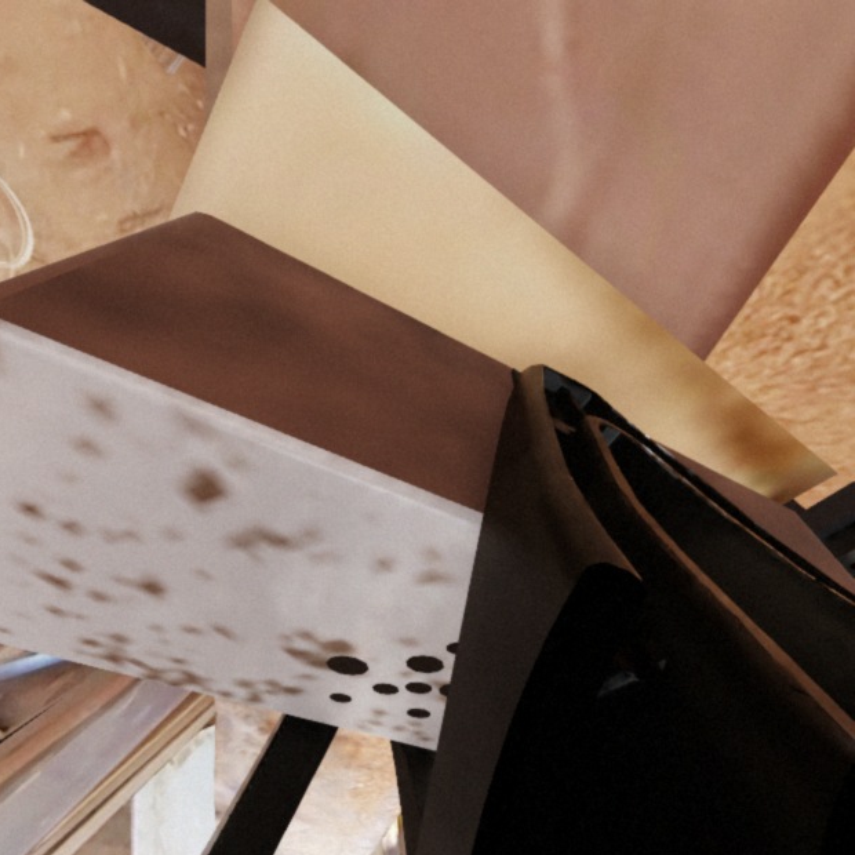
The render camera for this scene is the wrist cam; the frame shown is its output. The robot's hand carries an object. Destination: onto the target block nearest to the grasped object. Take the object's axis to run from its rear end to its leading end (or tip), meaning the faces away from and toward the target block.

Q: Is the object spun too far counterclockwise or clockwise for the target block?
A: Counterclockwise
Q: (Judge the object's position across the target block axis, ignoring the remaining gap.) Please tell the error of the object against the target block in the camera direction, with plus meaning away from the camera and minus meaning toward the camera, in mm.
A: +2.3 mm
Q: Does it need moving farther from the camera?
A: No.
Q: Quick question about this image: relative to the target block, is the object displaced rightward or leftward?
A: It's displaced rightward.
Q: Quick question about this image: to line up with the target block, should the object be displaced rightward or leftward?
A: It should be displaced leftward.
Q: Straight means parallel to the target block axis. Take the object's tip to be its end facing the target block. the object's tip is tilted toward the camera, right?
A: yes
